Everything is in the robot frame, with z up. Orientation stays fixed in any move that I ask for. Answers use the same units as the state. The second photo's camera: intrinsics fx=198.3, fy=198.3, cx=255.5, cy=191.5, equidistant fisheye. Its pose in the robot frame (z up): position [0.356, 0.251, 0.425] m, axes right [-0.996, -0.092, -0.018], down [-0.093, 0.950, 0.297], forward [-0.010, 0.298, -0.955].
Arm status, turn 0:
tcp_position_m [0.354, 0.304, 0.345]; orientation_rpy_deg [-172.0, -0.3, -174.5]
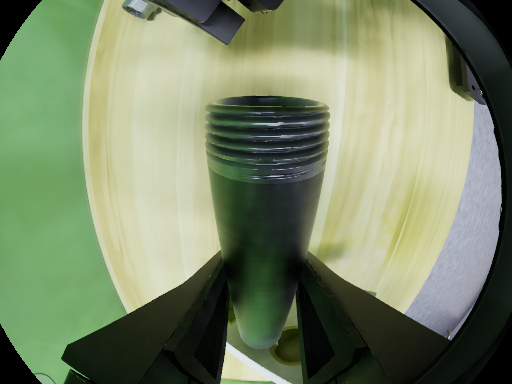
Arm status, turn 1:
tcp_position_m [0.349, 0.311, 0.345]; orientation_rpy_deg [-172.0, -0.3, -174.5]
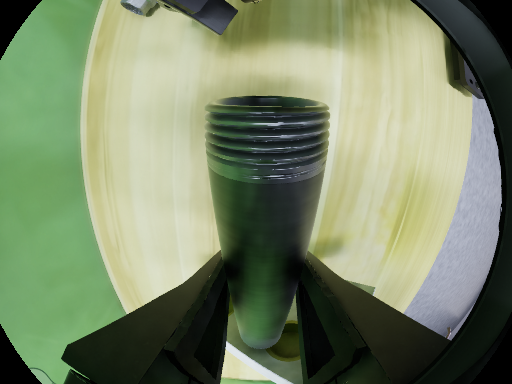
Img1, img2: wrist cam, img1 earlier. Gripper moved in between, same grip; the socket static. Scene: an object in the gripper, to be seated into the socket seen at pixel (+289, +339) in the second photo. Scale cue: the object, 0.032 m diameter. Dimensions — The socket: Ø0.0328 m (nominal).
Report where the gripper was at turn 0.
[0.354, 0.304, 0.345]
